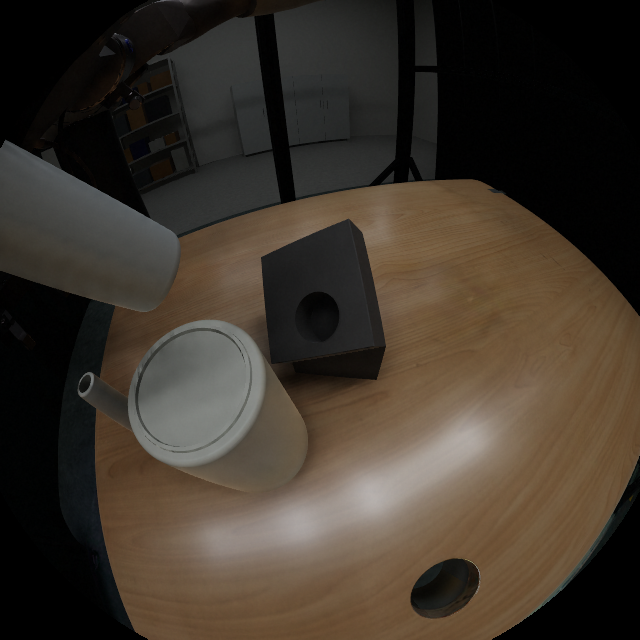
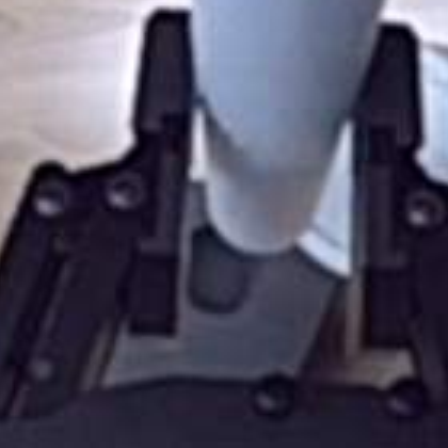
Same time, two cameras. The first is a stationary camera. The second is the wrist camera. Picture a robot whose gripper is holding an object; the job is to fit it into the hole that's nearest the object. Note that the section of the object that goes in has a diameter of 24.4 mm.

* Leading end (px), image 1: (157, 271)
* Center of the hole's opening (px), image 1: (316, 316)
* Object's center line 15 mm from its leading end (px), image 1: (113, 254)
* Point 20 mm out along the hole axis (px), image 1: (296, 313)
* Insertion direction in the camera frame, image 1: [0.50, 0.09, 0.86]
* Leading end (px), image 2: (263, 201)
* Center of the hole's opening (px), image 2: (217, 268)
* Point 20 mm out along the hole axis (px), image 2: (228, 259)
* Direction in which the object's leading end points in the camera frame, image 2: [-0.03, 0.40, 0.92]
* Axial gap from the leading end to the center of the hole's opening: 0.0972 m
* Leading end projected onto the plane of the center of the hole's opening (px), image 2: (198, 266)
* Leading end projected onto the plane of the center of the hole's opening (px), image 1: (324, 311)
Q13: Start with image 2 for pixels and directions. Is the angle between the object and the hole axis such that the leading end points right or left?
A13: Right
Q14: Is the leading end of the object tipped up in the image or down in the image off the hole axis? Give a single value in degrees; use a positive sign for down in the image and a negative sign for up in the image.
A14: 1.5
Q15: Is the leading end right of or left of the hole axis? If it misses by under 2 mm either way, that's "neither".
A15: Left
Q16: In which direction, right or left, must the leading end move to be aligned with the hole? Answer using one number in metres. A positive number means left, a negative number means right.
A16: -0.0063
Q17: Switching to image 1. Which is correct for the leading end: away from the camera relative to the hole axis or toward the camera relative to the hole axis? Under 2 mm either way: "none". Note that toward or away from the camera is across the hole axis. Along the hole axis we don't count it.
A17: Toward
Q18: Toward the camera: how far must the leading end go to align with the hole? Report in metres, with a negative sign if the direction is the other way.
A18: -0.0046
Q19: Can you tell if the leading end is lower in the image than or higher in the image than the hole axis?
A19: Higher
